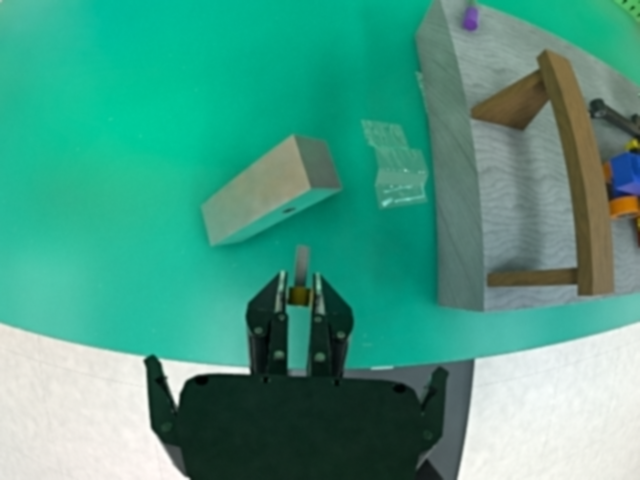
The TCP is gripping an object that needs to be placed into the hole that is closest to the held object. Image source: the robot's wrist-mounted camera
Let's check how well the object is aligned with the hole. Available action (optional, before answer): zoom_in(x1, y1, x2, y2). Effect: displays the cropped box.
zoom_in(210, 170, 350, 310)
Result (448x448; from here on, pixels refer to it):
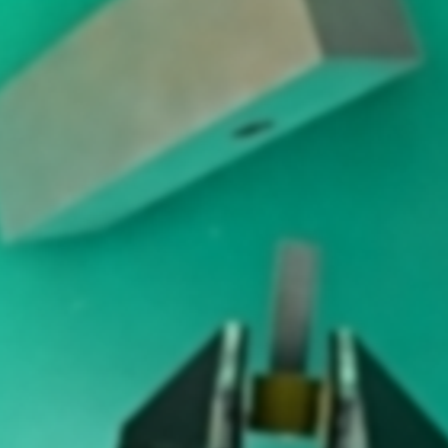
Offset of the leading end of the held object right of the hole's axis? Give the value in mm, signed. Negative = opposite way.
2.3
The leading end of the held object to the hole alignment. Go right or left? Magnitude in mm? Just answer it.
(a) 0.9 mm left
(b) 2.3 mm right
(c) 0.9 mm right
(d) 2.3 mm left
d
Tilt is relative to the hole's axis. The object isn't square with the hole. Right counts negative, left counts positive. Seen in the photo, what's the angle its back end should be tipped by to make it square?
-22°
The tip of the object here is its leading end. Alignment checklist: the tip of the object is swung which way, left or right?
right
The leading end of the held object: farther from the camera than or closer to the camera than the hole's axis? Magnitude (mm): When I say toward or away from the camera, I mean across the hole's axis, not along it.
Hard to tell from this view: somewhere between 8.0 mm closer and 5.0 mm farther. I'd look again from closer, or from another side.
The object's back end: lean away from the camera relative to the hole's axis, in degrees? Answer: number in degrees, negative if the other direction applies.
-6
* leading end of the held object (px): (299, 245)
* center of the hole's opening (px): (251, 129)
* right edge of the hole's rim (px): (275, 122)
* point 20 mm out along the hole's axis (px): (279, 219)
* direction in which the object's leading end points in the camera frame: [0.08, -0.98, 0.21]
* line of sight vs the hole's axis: 77°
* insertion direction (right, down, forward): [-0.30, -0.95, 0.10]
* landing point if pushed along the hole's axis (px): (260, 121)
